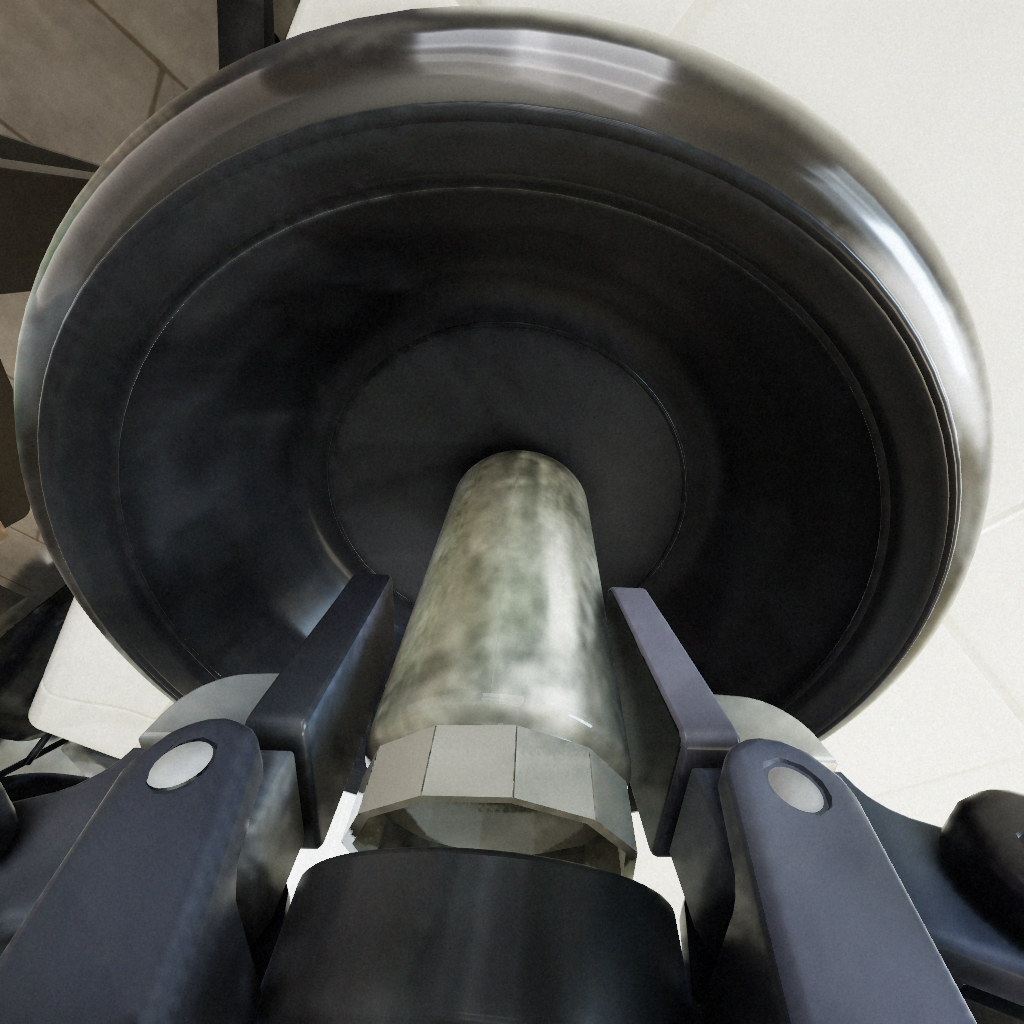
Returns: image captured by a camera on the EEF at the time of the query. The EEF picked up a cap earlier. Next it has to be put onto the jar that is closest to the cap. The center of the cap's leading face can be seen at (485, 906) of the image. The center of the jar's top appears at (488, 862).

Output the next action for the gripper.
Swing the cap's tail end 3° toward the camera, pivoting on its leading end. Then guide it straight on.
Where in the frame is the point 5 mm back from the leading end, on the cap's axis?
(480, 966)
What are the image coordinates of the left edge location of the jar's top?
(343, 848)
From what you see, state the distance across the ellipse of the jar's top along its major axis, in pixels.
293 px
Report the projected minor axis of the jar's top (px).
110 px
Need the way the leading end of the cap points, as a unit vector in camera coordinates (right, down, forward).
[0.06, -0.59, 0.81]
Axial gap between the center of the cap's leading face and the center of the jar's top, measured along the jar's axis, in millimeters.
4 mm
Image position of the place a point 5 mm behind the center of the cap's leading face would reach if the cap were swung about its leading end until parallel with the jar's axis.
(480, 965)
